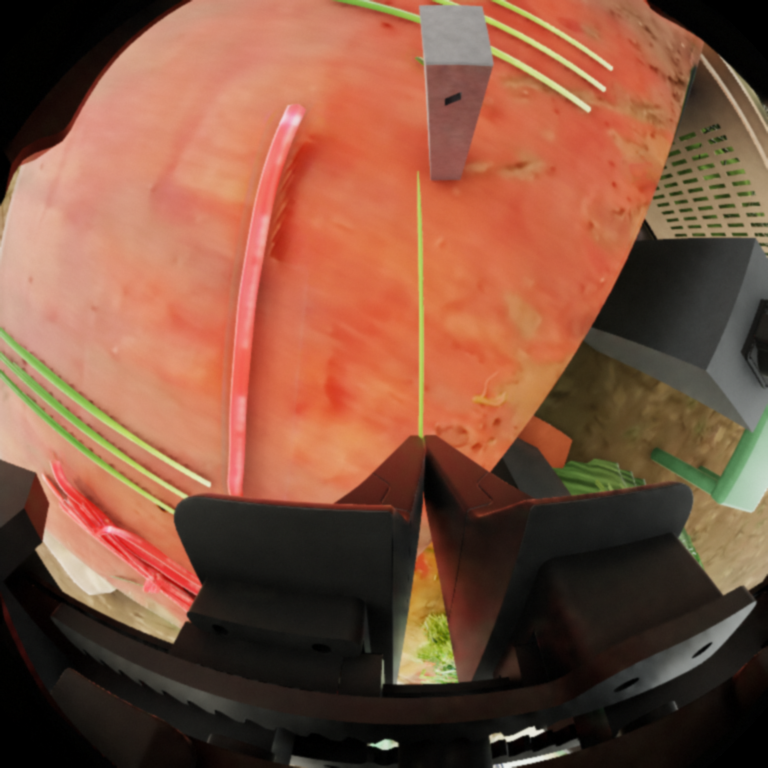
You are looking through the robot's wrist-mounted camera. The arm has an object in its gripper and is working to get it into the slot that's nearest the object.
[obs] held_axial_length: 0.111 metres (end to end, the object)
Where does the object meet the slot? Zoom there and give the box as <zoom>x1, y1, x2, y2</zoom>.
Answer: <zoom>280, 30, 550, 300</zoom>
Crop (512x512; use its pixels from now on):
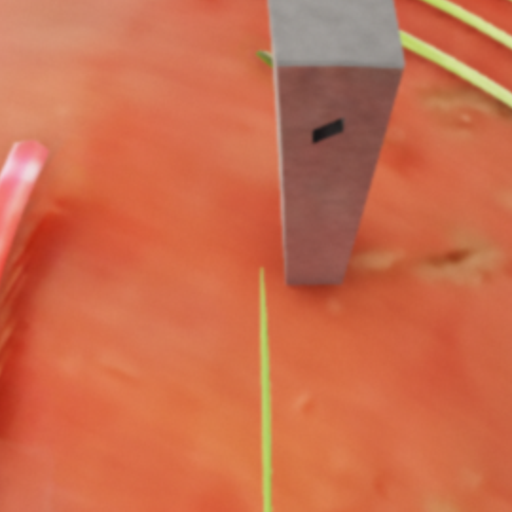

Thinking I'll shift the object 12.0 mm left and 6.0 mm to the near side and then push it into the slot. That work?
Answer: No. That move goes the wrong way. Tilt the object's rear end 8 deg to the far side, pivoting on its leading end. Move the object 12.0 mm right and 6.0 mm to the near side. Then guide it straight in.

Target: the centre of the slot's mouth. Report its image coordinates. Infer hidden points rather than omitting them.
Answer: (327, 130)

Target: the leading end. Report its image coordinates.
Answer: (261, 267)

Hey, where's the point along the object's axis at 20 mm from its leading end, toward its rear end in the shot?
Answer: (265, 381)

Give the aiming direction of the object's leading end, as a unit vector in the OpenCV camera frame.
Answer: [-0.01, -0.98, -0.18]

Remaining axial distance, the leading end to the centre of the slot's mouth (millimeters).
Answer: 22.5 mm

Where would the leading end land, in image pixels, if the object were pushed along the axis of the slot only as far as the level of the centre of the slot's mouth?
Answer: (254, 149)
